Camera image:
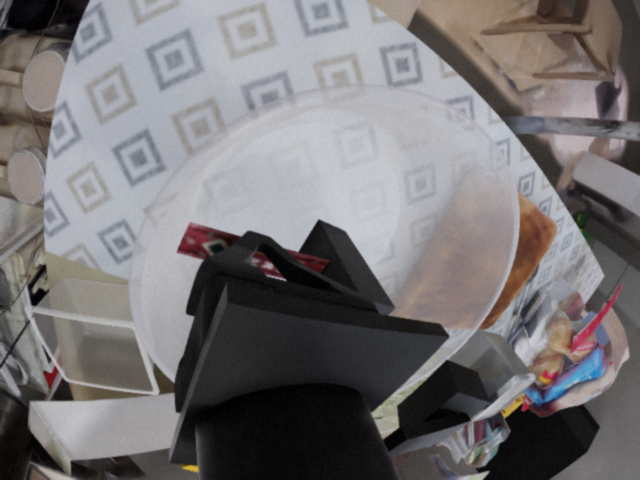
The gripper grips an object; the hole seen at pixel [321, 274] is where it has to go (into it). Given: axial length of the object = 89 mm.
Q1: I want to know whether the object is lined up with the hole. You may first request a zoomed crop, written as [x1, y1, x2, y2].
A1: [180, 120, 420, 360]
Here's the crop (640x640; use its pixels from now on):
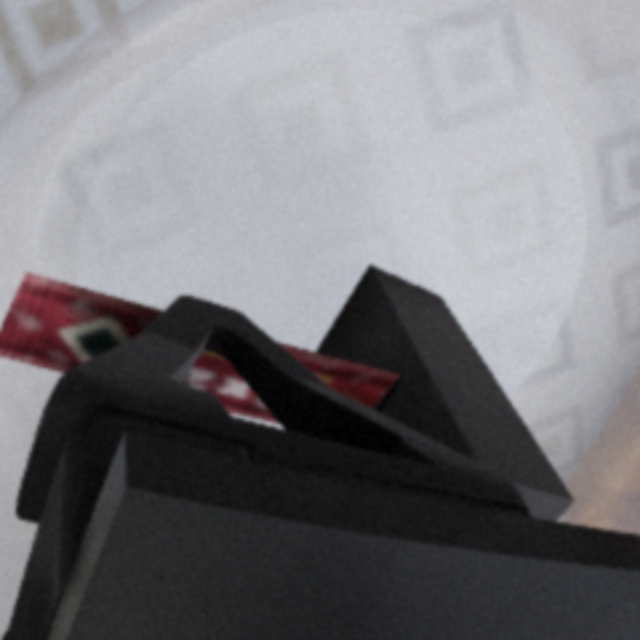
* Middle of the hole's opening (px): (377, 411)
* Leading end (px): (372, 408)
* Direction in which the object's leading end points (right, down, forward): [0.84, 0.25, 0.49]
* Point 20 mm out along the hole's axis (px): (311, 388)
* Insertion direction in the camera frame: [0.82, 0.34, 0.45]
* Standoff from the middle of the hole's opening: 8.0 mm
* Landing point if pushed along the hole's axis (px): (399, 417)
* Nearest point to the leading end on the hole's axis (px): (352, 402)
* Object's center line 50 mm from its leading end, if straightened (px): (180, 340)

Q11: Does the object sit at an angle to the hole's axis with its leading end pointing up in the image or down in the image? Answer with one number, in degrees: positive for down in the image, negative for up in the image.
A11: -5

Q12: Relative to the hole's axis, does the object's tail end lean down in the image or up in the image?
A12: Down

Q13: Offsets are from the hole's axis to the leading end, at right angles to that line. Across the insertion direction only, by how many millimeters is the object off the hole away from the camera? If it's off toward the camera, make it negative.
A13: -10.9 mm

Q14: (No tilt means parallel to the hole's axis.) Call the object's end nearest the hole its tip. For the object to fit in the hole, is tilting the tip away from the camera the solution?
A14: No

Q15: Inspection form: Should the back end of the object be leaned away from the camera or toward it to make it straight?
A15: The back end should be leaned 2° away from the camera.
